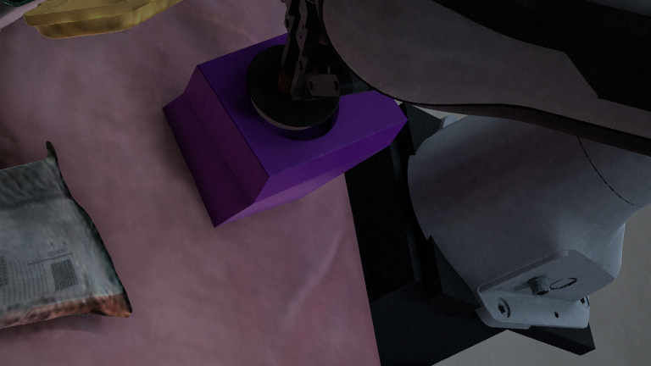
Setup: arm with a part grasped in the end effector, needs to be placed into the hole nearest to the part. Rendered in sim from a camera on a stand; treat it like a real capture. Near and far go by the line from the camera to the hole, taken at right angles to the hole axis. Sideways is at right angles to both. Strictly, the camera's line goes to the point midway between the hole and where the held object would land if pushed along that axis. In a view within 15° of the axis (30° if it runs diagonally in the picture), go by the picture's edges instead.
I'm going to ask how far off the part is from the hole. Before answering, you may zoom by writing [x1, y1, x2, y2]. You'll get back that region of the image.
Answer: [190, 0, 390, 200]
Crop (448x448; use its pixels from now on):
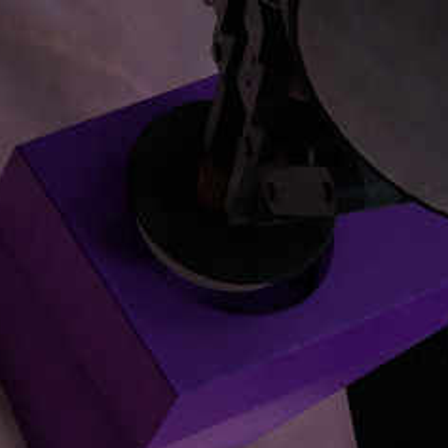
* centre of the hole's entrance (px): (231, 221)
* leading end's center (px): (221, 215)
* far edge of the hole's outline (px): (274, 149)
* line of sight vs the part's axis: 36 deg
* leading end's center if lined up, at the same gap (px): (235, 214)
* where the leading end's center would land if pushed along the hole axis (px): (217, 222)
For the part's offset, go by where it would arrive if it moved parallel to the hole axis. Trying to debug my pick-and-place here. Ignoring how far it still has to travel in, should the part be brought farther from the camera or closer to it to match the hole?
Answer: Farther
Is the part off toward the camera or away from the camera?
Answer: toward the camera
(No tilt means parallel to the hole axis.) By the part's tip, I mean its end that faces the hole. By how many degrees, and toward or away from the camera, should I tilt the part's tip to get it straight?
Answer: 2 degrees, toward the camera.
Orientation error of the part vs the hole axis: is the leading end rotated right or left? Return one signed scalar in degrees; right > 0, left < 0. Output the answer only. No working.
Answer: +3
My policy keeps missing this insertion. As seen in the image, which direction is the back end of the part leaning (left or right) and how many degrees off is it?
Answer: Left, 3 degrees
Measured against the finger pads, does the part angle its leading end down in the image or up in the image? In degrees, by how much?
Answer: Unclear from this view: somewhere between 20 deg up and 17 deg down. I'd look again from closer, or from another side.
